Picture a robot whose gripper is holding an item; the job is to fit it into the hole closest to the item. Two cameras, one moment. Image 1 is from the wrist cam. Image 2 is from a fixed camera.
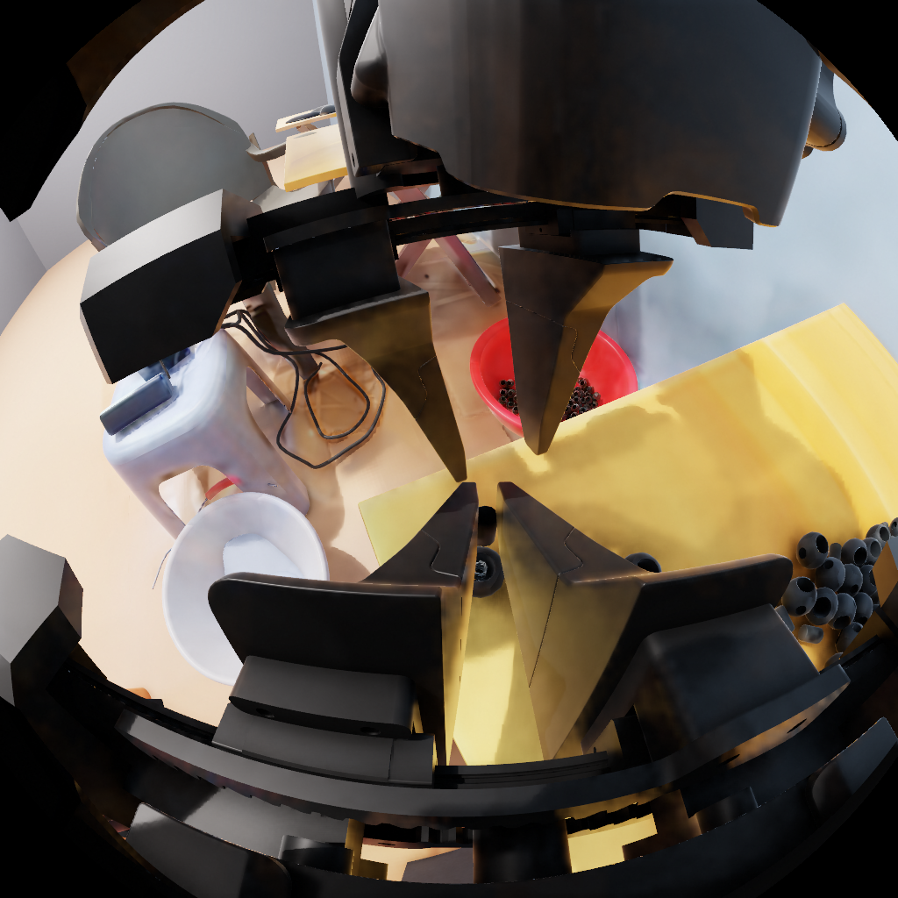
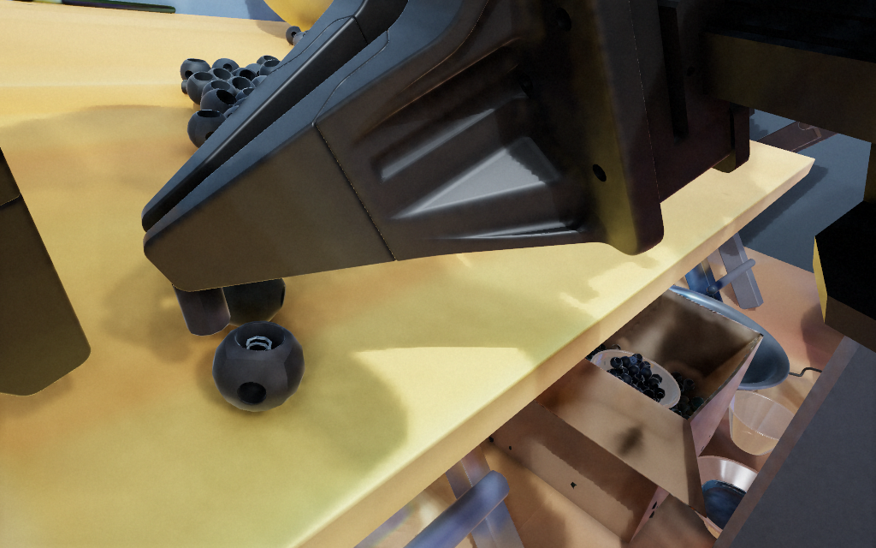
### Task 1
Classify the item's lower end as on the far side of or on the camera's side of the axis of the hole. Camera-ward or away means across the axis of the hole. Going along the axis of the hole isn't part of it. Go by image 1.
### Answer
Far side

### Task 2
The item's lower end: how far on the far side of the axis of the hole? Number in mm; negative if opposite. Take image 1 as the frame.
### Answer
9

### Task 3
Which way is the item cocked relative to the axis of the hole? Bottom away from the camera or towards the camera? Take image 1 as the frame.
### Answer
Towards

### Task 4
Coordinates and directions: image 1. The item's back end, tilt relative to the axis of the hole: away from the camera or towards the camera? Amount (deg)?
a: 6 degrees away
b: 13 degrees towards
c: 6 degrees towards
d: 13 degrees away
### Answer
d
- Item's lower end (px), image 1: (483, 537)
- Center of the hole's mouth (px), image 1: (480, 567)
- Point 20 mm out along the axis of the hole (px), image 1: (483, 549)
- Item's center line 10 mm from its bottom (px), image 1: (485, 520)
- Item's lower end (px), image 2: (209, 324)
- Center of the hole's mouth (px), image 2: (260, 335)
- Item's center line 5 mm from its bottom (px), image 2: (202, 302)
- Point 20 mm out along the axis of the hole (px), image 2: (263, 245)
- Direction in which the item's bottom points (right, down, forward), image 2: [0.04, 0.84, 0.54]
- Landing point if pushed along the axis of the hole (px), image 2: (210, 338)
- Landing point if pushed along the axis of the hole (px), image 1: (482, 540)
